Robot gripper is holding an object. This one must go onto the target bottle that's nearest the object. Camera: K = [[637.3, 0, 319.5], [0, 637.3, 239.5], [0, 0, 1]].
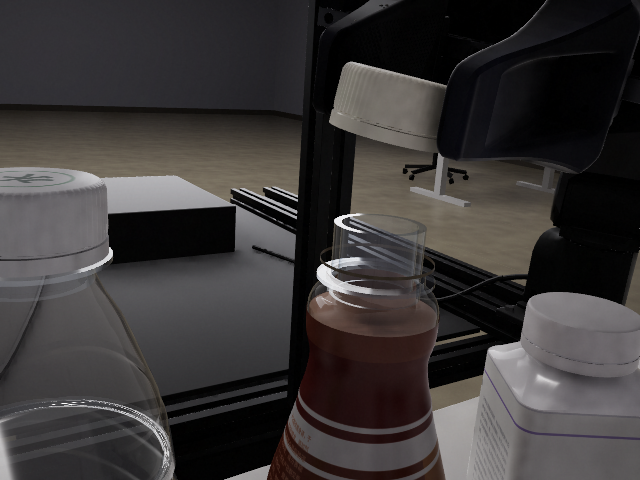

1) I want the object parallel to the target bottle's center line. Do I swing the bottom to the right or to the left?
right

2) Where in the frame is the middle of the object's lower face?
(387, 136)

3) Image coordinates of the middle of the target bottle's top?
(380, 224)

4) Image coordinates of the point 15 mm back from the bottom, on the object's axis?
(402, 79)

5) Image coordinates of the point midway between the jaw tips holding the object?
(388, 83)

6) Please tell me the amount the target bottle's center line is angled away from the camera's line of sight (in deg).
77°

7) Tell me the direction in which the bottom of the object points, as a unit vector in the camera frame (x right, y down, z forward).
[-0.24, 0.93, 0.28]

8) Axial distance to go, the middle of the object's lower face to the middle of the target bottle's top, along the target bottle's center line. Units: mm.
24 mm

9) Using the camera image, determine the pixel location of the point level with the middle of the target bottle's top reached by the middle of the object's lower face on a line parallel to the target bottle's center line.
(379, 224)

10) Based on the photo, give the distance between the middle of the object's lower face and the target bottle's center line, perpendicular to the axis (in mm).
0 mm
